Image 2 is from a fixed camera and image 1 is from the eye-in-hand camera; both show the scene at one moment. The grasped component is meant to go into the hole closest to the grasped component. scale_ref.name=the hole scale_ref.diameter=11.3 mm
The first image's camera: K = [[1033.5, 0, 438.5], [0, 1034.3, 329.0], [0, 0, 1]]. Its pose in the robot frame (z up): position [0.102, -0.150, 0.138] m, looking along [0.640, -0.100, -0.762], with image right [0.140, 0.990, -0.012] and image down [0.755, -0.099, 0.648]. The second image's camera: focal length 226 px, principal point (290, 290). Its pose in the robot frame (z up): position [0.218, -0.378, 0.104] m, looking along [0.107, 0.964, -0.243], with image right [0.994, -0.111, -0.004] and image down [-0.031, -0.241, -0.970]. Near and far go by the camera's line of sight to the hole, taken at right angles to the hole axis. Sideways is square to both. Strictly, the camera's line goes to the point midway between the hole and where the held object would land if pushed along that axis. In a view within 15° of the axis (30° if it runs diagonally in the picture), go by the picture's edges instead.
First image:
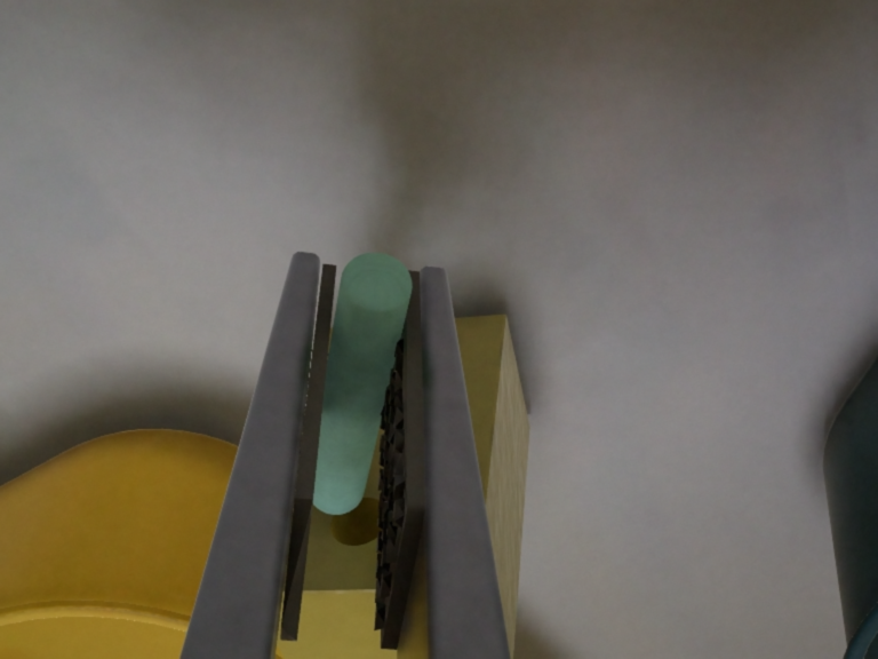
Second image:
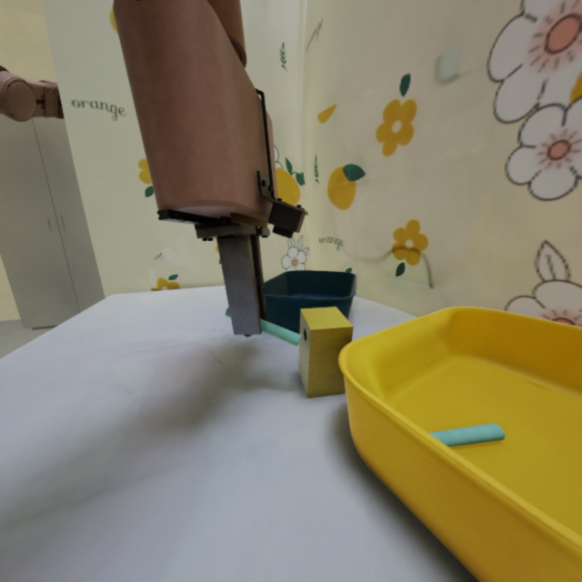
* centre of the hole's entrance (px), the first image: (359, 521)
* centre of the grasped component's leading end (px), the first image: (335, 488)
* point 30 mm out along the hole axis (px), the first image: (315, 409)
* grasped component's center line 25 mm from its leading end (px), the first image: (346, 434)
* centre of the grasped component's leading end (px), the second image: (299, 340)
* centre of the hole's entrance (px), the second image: (305, 334)
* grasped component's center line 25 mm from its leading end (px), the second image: (274, 330)
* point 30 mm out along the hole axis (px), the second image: (272, 337)
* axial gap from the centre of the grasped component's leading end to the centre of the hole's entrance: 5.8 mm
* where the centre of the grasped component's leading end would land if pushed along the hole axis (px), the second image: (305, 340)
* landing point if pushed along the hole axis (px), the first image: (343, 508)
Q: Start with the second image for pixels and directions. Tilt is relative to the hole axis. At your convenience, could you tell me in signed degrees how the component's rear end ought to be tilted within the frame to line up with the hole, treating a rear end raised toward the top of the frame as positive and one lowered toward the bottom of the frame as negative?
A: -27°
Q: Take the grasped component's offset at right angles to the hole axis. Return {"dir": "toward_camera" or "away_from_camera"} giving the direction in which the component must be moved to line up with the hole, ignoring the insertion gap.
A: {"dir": "away_from_camera"}
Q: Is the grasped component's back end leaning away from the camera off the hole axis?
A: yes
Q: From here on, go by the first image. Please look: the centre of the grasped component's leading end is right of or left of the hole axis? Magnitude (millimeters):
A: 1.9 mm left
